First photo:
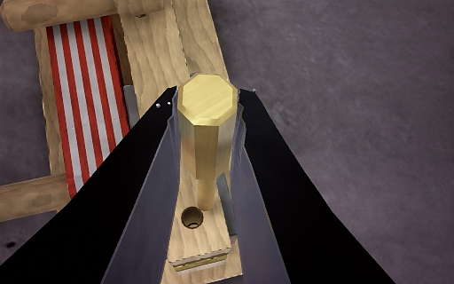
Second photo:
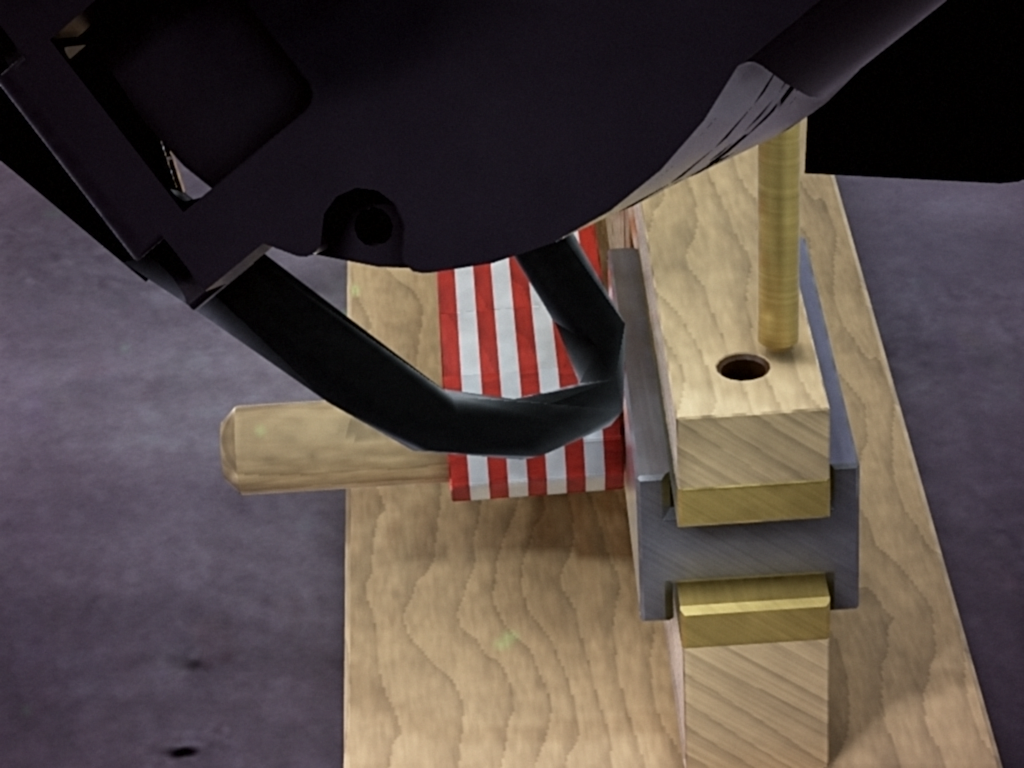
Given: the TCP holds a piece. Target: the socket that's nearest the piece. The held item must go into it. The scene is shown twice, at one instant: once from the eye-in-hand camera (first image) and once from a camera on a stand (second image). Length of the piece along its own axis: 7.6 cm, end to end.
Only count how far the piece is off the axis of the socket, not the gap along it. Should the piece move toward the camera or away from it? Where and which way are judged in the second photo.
toward
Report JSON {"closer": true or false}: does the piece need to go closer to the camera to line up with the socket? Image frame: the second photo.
{"closer": true}
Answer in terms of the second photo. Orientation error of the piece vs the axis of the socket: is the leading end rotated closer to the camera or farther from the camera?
Closer
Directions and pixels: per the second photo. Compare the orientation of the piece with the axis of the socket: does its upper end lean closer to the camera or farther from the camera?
Farther
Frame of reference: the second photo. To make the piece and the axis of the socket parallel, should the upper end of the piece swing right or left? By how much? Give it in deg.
Left, 1°
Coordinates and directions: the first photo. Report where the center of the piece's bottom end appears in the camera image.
[205, 203]
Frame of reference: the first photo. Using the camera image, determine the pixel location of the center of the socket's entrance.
[192, 217]
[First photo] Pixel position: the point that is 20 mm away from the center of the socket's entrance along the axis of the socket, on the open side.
[190, 205]
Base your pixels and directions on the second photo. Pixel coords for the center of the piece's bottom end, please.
[777, 347]
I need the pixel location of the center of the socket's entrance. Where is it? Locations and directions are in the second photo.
[743, 366]
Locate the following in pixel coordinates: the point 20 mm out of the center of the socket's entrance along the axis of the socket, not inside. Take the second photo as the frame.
[741, 245]
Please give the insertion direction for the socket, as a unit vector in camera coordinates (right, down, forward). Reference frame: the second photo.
[0.05, 0.85, 0.52]
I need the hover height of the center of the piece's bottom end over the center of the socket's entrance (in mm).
1 mm
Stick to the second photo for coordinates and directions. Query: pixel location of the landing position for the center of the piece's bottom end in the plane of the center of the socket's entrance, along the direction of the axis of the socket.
[777, 351]
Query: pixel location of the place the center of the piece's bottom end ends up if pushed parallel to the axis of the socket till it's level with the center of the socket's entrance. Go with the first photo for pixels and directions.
[205, 204]
